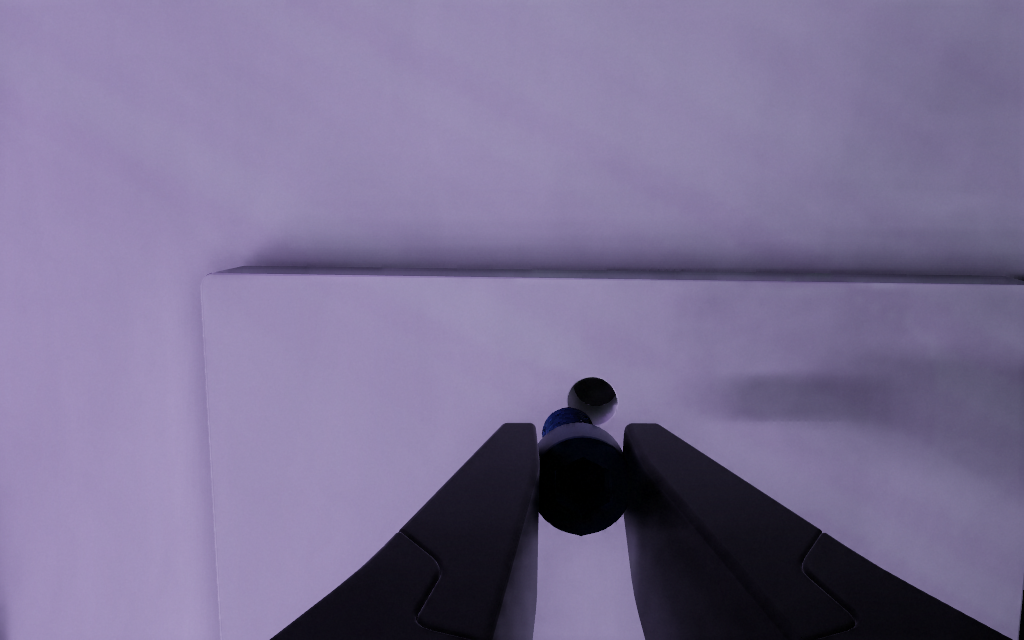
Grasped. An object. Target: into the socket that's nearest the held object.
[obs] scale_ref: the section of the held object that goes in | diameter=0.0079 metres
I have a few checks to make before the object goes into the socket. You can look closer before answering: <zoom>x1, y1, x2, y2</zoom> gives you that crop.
<zoom>470, 350, 660, 540</zoom>
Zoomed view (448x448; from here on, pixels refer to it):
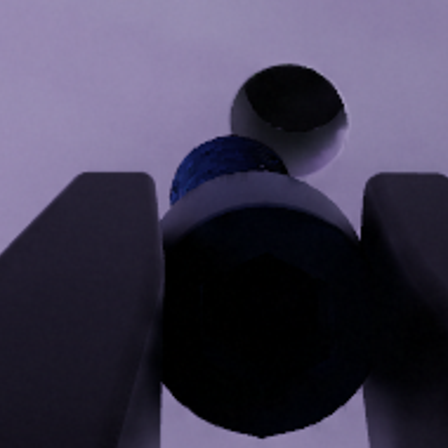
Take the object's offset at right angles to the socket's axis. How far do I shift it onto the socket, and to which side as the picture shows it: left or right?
2.6 mm to the right
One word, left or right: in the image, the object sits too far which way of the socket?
left
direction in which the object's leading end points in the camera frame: [0.00, -0.11, 0.99]
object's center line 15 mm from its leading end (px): [247, 255]
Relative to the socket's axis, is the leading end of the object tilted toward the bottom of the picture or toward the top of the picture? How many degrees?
down, 3 deg
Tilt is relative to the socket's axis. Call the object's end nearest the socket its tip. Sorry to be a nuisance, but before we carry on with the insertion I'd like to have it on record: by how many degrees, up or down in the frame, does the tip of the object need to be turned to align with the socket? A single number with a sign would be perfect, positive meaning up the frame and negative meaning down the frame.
+3°
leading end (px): [231, 193]
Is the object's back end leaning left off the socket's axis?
no
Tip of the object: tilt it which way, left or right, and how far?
8° to the right
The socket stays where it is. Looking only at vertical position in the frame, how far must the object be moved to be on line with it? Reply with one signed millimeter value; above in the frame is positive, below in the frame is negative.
-1.6 mm
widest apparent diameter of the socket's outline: 116 px
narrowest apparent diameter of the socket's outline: 110 px
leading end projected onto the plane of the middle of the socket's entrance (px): [255, 99]
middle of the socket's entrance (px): [288, 121]
